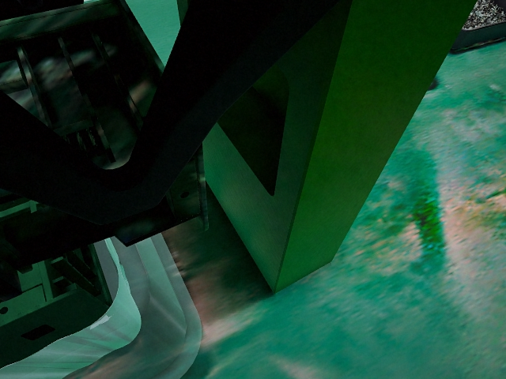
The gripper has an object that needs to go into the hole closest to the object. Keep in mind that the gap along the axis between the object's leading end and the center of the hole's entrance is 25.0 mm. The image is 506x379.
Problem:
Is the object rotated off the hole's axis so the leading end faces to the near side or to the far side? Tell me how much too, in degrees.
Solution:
1° to the far side
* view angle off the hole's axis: 70°
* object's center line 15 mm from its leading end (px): (116, 134)
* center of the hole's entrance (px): (230, 88)
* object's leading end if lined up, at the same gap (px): (160, 114)
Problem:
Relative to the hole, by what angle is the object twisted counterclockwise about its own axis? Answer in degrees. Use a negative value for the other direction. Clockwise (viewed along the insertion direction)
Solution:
-1
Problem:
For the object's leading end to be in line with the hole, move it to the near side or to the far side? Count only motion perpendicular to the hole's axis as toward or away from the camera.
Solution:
far side
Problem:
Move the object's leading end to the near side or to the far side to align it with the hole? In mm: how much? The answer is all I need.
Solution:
5 mm to the far side
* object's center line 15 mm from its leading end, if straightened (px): (117, 136)
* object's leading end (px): (165, 118)
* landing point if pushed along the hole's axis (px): (237, 92)
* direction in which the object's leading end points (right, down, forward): [0.87, -0.37, 0.32]
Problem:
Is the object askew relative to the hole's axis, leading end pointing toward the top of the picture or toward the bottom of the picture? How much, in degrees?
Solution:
2° down
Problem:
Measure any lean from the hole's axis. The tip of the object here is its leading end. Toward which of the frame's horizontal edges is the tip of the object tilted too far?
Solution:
Toward the bottom edge
